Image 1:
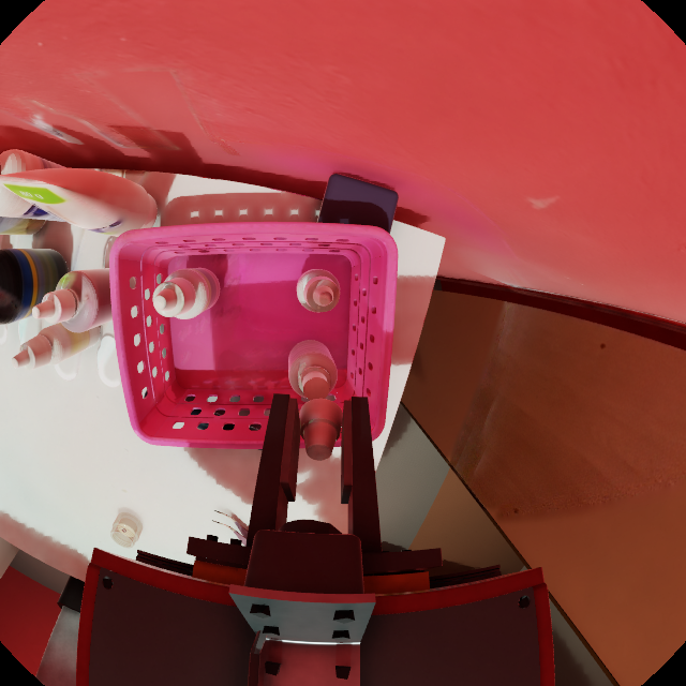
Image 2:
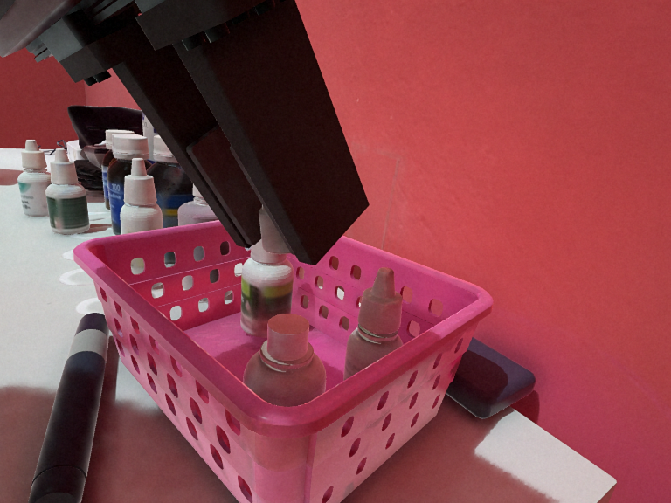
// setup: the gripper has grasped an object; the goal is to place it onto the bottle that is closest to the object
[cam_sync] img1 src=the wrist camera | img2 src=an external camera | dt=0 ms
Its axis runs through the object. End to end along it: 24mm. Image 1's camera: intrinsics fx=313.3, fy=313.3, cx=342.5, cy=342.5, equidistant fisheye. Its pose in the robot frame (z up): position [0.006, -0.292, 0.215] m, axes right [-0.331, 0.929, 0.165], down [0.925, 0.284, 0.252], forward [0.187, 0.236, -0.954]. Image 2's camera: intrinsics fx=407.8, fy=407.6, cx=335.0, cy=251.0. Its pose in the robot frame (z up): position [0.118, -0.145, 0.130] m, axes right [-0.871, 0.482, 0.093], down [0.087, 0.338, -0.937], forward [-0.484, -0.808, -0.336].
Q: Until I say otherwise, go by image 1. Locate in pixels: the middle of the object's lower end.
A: (321, 414)

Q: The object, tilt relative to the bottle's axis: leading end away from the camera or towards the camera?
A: Towards

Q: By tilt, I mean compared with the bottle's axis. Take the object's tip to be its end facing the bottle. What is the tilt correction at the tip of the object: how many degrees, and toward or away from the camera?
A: 10.7° away from the camera

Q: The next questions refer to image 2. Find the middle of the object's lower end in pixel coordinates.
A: (293, 242)

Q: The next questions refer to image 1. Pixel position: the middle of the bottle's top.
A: (316, 389)

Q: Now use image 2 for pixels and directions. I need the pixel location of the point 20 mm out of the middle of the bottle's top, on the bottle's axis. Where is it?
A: (292, 270)

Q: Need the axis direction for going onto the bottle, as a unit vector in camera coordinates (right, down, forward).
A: [-0.09, 0.94, 0.34]

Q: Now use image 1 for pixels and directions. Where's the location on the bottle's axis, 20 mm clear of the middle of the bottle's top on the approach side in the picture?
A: (320, 405)

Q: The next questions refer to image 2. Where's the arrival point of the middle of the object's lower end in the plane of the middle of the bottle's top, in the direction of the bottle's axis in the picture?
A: (288, 322)

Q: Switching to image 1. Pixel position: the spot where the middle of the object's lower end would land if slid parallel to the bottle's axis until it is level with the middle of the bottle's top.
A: (315, 389)

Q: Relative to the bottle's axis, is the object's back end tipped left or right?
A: Left

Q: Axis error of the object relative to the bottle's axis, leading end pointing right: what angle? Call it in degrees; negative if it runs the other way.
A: 10.2

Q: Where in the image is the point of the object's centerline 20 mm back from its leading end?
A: (319, 445)

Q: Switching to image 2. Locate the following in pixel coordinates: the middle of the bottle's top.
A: (288, 323)
